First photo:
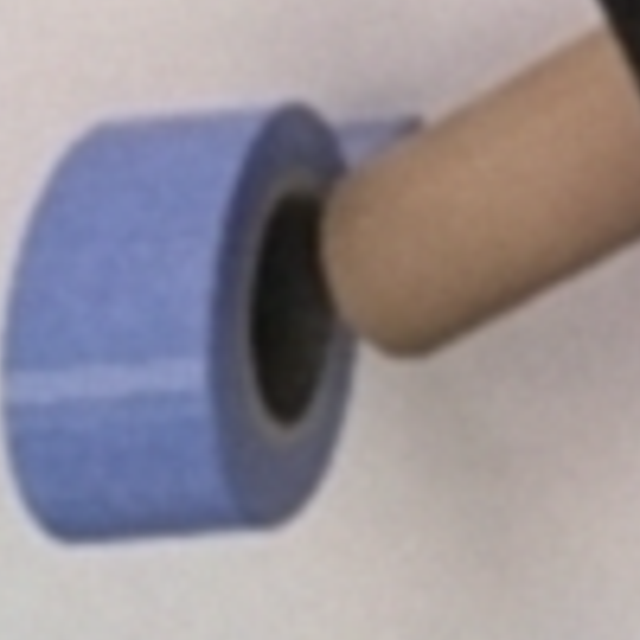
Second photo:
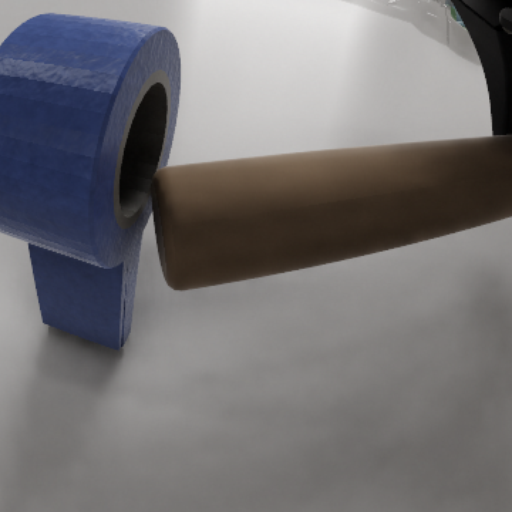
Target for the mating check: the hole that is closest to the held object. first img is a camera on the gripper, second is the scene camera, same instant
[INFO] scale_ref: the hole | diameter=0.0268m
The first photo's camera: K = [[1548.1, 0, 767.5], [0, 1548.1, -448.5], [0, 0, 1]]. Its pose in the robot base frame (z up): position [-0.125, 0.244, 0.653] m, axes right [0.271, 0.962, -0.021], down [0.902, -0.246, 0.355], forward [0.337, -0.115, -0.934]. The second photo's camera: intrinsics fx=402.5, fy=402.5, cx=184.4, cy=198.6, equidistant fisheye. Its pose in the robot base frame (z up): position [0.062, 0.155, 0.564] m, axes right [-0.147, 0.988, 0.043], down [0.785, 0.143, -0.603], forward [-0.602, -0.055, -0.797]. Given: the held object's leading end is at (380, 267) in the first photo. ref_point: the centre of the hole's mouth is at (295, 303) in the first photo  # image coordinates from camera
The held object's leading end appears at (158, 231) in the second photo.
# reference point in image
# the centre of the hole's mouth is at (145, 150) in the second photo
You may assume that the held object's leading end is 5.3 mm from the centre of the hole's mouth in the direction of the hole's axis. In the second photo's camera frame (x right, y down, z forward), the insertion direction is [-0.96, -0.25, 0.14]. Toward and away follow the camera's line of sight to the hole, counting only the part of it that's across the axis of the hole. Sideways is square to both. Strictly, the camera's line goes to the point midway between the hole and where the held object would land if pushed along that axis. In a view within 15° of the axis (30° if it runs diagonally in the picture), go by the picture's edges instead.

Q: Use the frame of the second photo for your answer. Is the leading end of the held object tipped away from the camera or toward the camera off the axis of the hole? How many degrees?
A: toward, 17.2°

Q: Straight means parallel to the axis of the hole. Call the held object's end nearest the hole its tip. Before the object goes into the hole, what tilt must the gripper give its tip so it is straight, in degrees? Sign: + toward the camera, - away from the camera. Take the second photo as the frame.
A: -17.2°

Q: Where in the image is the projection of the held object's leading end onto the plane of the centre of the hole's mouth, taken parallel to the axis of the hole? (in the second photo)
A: (133, 224)

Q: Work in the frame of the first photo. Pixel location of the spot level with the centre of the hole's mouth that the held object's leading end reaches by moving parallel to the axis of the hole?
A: (341, 270)

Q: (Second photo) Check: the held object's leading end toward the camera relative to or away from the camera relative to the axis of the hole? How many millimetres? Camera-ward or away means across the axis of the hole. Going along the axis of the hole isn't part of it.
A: away, 6 mm

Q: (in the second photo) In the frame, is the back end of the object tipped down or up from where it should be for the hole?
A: up

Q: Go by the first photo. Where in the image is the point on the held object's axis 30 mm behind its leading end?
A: (555, 168)

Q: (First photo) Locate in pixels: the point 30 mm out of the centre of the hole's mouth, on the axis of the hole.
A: (530, 282)

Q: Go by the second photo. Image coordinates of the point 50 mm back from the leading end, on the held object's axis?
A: (365, 200)

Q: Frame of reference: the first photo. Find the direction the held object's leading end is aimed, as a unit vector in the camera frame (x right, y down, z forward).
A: [-0.82, 0.53, 0.22]
